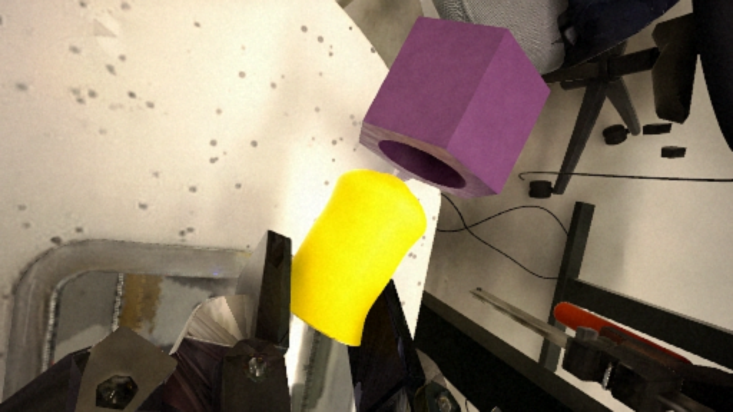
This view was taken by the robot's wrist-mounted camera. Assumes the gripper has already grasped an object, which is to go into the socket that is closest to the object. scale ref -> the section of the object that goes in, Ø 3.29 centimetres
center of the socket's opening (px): (420, 165)
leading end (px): (396, 180)
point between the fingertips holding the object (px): (319, 274)
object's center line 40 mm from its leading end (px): (329, 286)
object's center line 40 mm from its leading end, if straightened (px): (339, 289)
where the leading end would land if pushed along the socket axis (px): (411, 151)
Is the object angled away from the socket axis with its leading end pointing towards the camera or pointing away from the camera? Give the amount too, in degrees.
away, 7°
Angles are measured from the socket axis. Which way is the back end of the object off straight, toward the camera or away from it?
Toward the camera, by 7°.
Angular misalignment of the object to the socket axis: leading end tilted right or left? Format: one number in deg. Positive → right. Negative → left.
5
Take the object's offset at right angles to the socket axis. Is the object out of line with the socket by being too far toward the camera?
Yes
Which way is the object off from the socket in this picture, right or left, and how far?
Left, 5.0 mm
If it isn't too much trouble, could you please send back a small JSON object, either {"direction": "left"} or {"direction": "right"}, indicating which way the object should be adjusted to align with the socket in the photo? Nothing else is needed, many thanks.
{"direction": "right"}
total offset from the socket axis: 11.8 mm
